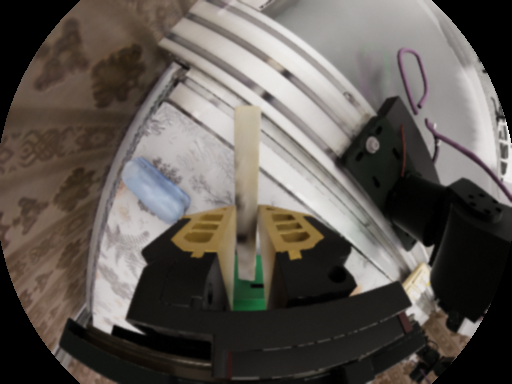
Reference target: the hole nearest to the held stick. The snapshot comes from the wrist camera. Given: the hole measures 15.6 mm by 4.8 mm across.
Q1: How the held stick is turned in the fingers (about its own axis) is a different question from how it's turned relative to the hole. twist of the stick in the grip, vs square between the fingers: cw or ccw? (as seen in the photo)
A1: cw
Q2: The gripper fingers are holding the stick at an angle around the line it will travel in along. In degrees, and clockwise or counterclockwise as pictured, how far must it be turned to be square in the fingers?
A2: 10 degrees, counterclockwise
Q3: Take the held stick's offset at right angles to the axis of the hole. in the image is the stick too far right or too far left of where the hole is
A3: too far left
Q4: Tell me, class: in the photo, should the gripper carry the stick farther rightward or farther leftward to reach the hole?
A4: It should carry it farther rightward.
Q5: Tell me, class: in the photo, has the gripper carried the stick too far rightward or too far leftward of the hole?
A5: It has carried it too far leftward.
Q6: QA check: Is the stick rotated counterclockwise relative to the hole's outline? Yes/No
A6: No
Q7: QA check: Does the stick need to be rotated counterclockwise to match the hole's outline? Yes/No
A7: Yes
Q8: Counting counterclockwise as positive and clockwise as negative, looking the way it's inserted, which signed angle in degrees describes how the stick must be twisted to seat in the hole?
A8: 9°
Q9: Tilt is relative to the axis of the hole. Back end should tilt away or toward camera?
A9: away
